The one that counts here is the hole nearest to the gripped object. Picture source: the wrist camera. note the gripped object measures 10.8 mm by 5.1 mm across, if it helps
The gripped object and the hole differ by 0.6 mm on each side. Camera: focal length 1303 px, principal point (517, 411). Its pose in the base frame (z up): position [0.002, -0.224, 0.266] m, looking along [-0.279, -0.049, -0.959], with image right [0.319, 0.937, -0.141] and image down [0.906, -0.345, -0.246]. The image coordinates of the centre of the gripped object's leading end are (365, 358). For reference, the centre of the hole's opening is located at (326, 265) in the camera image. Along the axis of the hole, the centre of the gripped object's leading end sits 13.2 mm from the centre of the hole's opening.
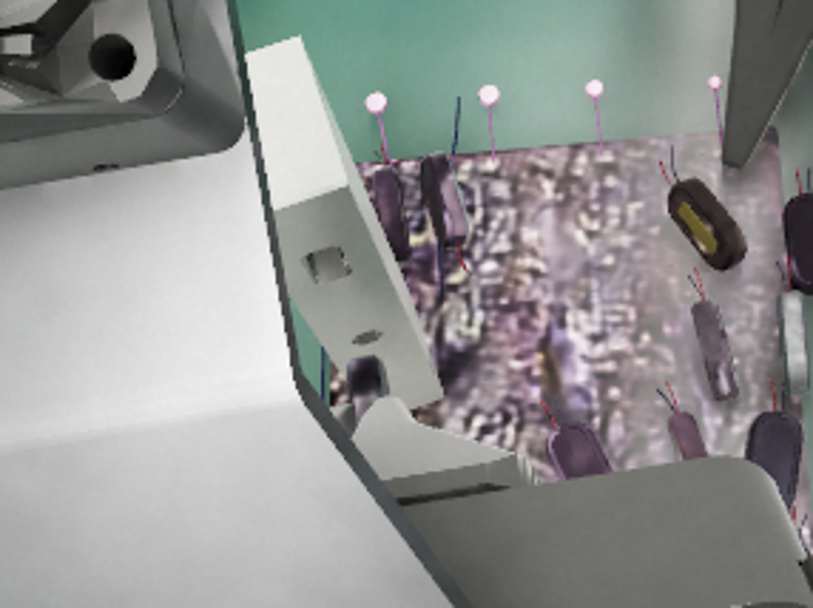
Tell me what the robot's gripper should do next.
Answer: Tilt the gripped object's rear end 10° right, pivoting on its leading end. Move the gripped object 1 mm left and 8 mm towards the camera. Then guide it straight in.
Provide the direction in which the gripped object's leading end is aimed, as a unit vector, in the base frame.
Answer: [-0.98, 0.17, 0.00]
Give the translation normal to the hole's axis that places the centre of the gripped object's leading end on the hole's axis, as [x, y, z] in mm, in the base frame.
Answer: [0.0, 0.0, 8.3]
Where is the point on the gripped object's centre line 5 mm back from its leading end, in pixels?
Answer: (369, 388)
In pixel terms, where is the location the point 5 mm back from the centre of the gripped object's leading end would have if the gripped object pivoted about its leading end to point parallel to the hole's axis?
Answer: (374, 387)
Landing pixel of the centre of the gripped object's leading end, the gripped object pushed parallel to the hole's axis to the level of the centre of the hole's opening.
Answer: (341, 284)
